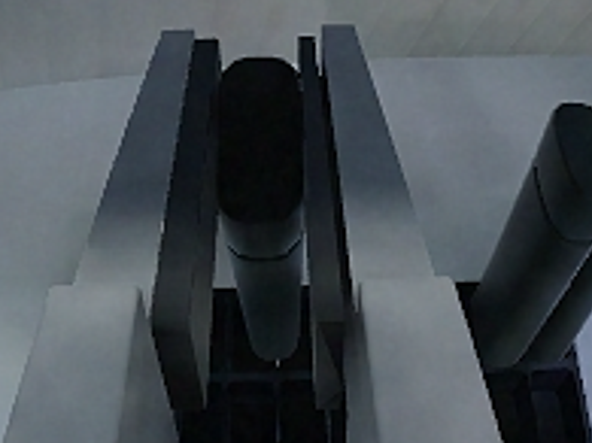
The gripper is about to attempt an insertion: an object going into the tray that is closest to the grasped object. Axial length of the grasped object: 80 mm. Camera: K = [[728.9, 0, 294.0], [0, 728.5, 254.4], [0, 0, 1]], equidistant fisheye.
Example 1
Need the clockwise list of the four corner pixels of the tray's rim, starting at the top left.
(88, 296), (469, 287), (481, 365), (77, 373)
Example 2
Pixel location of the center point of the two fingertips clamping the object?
(259, 76)
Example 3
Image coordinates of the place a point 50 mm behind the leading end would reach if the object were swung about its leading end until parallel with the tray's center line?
(260, 158)
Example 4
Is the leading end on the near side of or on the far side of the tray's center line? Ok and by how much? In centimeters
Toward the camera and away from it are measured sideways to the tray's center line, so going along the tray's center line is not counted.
Near side, 0.3 cm
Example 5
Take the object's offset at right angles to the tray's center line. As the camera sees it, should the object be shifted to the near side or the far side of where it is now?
the far side
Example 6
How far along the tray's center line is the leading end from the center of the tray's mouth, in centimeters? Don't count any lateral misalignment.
1.5 cm
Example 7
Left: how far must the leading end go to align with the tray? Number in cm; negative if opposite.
0.0
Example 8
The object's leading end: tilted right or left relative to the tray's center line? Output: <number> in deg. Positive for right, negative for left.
-0.1
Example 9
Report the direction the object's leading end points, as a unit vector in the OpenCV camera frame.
[-0.01, 0.33, 0.94]
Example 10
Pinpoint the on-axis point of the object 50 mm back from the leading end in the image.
(266, 227)
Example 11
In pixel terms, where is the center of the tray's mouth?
(277, 331)
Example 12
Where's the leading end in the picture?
(273, 311)
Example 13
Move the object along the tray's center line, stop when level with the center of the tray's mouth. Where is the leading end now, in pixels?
(276, 343)
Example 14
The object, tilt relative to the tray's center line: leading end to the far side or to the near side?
Far side
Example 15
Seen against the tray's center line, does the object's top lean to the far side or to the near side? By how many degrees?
Near side, 14.5°
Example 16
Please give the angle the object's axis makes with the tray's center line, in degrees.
14.5°
